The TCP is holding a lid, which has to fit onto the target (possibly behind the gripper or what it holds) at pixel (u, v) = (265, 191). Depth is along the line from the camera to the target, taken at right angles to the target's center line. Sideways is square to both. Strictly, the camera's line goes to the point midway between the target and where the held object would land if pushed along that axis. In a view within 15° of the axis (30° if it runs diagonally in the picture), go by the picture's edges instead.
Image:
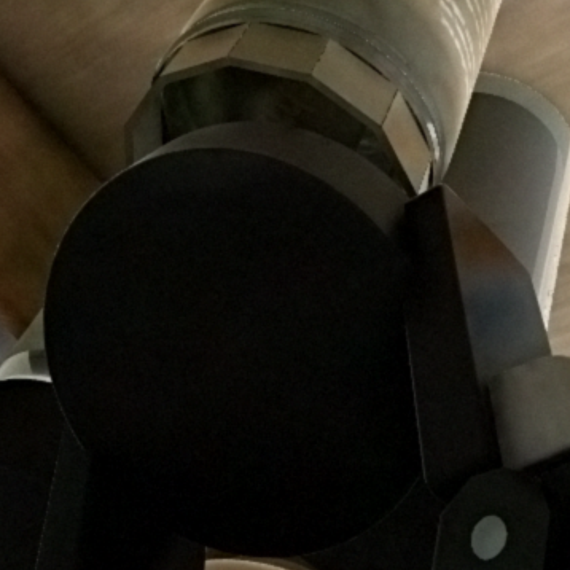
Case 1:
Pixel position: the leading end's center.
(268, 314)
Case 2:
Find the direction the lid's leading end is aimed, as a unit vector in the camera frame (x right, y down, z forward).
[0.29, -0.15, 0.95]
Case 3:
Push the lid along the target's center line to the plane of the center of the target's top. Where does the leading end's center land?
(313, 219)
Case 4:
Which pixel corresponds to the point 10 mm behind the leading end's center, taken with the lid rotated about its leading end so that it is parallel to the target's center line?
(240, 373)
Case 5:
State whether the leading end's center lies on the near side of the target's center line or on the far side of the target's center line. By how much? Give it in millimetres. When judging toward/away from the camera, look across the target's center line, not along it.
1 mm to the far side
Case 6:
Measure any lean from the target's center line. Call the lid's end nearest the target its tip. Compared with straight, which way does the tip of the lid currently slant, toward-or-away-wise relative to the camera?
Away from the camera
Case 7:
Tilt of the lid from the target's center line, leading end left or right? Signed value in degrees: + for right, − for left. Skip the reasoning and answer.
9
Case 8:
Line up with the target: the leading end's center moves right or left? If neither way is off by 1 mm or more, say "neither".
Left
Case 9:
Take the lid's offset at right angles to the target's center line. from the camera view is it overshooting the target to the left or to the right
to the right
